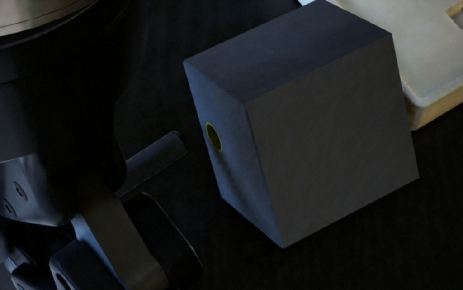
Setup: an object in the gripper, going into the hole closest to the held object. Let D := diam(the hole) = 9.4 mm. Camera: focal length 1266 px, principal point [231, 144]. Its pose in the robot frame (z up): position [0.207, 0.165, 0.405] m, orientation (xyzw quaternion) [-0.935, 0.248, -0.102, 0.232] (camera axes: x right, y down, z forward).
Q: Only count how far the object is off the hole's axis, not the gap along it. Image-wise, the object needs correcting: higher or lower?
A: Lower
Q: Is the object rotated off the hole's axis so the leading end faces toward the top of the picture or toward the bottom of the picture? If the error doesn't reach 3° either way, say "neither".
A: up
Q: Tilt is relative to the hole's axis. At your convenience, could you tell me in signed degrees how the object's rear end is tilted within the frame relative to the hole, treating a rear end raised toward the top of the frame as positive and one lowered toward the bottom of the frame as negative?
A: -7°
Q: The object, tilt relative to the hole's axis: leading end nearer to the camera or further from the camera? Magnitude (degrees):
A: 10° further
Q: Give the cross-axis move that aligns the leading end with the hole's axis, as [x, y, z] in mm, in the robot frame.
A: [0.0, -4.3, 0.8]
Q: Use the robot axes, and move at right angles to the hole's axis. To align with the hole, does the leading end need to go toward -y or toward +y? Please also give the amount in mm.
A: 4.3 mm -y
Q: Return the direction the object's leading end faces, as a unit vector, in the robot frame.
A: [0.98, 0.18, -0.12]
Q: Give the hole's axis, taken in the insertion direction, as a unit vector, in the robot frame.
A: [1.00, 0.00, 0.00]
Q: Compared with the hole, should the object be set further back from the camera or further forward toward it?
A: Further forward
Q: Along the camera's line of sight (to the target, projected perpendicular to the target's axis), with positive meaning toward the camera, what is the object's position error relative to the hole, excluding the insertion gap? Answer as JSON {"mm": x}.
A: {"mm": -2.5}
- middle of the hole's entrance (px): [213, 137]
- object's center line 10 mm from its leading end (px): [161, 153]
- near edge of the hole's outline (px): [217, 135]
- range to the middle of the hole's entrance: 40.6 cm
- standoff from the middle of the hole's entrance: 8.0 mm
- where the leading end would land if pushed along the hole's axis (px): [206, 128]
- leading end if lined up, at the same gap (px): [192, 147]
